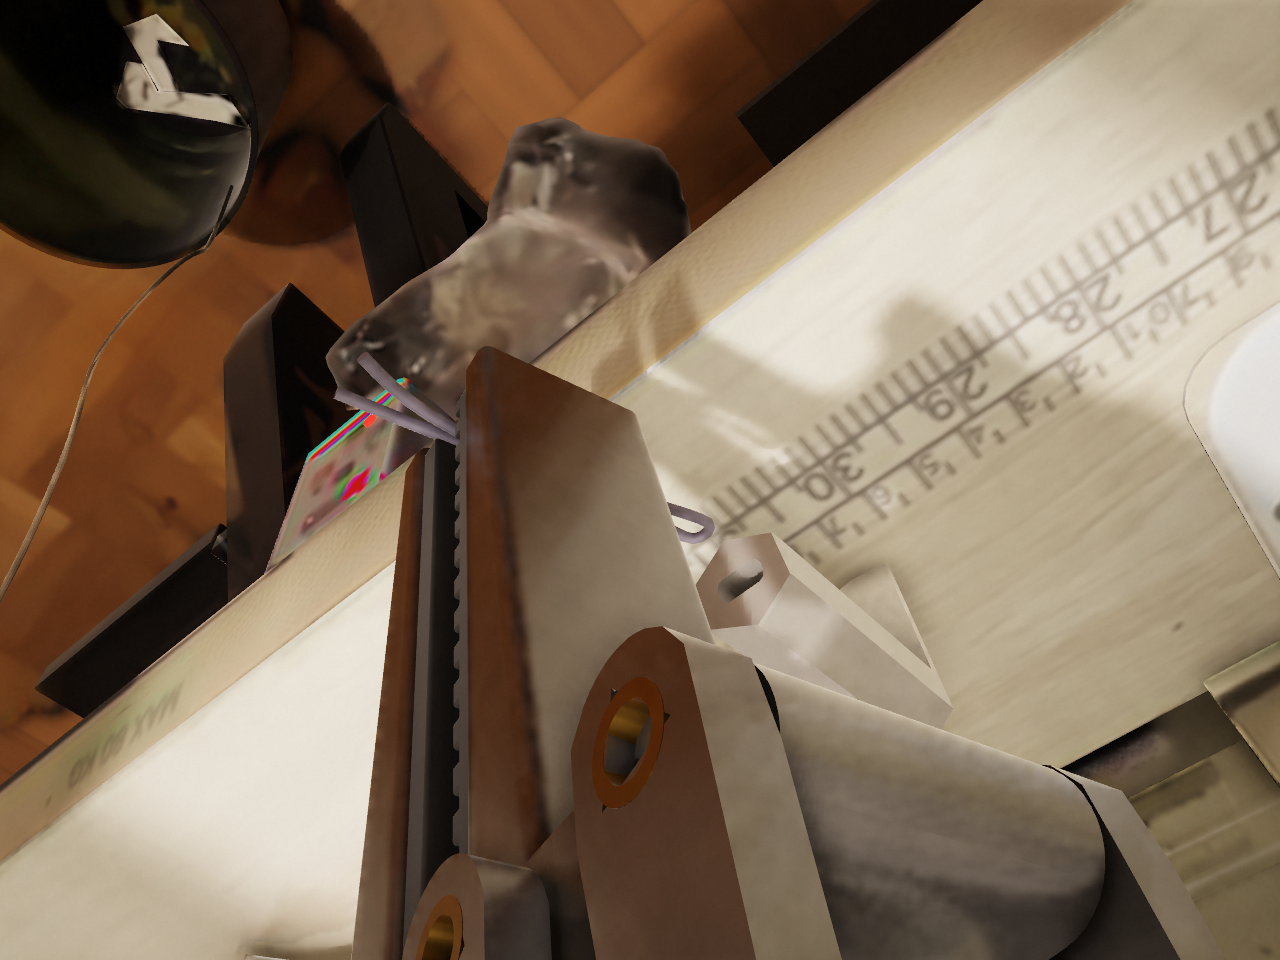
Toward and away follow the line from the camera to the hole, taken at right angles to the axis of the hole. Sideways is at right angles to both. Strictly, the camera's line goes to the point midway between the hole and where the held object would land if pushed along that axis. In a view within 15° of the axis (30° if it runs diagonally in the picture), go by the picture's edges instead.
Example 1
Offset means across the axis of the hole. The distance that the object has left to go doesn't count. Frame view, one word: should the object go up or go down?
down
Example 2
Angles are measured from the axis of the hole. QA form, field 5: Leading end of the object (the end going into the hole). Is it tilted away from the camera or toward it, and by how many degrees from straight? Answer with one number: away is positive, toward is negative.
-15°
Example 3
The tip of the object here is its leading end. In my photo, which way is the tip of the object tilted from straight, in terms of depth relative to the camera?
Toward the camera
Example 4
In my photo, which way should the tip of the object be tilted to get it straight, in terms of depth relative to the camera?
Away from the camera
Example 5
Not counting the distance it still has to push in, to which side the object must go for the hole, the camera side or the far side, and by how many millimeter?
To the camera side, 1.2 mm.
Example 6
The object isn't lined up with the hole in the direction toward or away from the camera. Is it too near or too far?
Too far
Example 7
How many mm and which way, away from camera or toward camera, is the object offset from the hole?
1.2 mm away from the camera.
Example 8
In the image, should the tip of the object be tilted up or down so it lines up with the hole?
down
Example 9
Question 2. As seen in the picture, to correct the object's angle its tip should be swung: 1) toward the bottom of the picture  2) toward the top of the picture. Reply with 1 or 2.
1
